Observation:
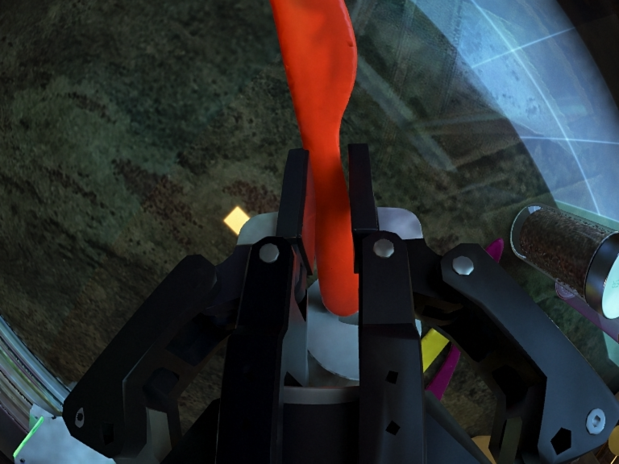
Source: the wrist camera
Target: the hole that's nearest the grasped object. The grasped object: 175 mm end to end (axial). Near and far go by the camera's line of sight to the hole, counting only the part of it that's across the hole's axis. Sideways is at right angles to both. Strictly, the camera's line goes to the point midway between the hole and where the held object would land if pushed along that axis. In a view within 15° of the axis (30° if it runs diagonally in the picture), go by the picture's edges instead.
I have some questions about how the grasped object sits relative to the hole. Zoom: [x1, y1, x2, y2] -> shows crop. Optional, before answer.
[280, 190, 440, 350]
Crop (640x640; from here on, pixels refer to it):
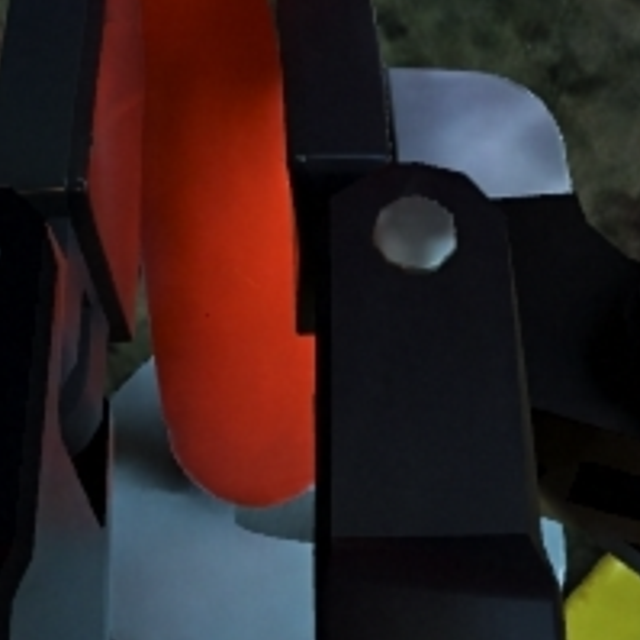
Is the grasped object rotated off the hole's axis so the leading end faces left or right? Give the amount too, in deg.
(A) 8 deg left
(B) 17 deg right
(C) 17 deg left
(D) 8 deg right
B
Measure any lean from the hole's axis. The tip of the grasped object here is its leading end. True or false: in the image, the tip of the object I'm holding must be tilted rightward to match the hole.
False
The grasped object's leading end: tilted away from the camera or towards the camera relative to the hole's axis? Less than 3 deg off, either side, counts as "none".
towards
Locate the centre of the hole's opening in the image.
(326, 516)
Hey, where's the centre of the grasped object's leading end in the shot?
(262, 503)
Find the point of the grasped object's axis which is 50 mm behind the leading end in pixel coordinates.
(220, 177)
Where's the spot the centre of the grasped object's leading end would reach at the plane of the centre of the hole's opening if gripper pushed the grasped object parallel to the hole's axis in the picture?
(261, 504)
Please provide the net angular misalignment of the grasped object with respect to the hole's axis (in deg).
18 deg
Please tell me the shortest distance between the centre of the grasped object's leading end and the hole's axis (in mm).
8 mm
